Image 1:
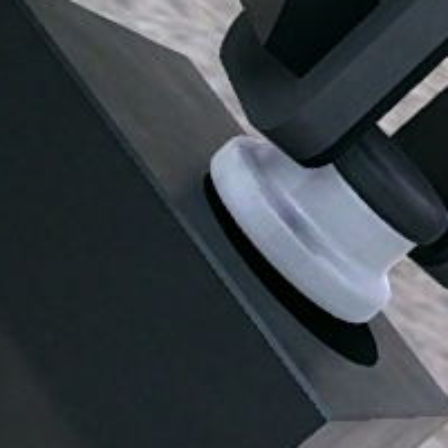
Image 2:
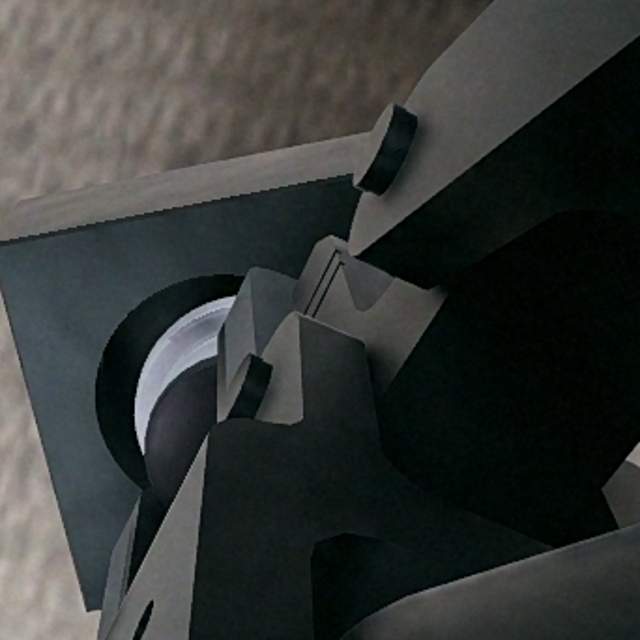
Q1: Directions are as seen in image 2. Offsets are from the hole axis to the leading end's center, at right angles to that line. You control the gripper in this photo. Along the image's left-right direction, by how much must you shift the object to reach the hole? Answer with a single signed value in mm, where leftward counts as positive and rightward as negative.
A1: +2.8 mm
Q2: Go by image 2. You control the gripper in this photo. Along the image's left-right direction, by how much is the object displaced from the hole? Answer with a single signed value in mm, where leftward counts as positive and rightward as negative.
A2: -2.8 mm
